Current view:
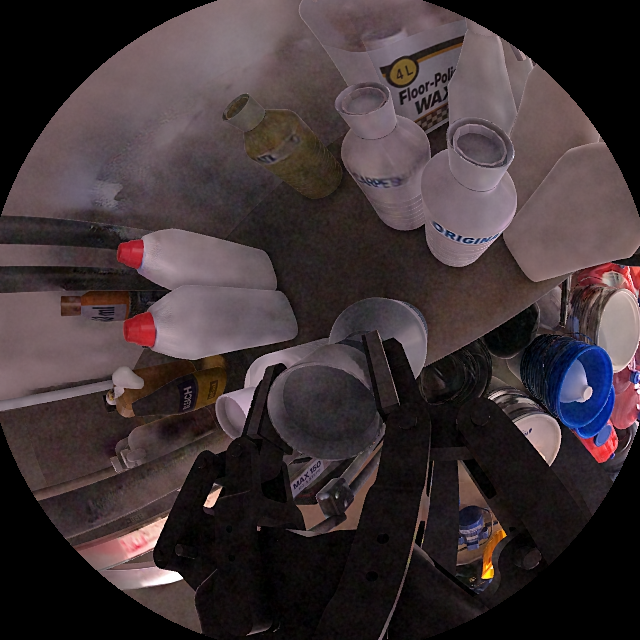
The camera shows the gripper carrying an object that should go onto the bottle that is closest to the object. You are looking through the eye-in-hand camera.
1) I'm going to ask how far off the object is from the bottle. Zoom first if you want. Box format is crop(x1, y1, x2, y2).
crop(250, 310, 430, 490)
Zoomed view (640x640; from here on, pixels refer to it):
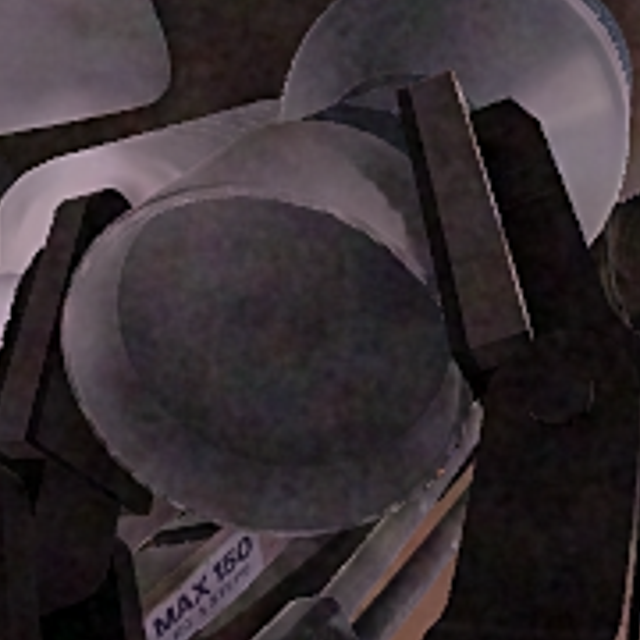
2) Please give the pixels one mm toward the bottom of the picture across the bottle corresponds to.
6.0
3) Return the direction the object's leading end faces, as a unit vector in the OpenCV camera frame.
[0.24, -0.15, 0.96]
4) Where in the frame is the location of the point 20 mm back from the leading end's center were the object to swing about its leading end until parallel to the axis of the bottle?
[245, 305]
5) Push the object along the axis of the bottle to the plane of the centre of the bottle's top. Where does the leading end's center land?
[369, 211]
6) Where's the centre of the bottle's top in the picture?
[354, 207]
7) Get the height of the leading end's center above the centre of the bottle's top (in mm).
23.4
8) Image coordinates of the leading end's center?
[313, 254]
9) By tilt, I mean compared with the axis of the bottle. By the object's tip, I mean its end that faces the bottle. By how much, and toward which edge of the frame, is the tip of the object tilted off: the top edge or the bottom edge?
5° toward the top edge
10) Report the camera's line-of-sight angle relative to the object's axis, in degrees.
26
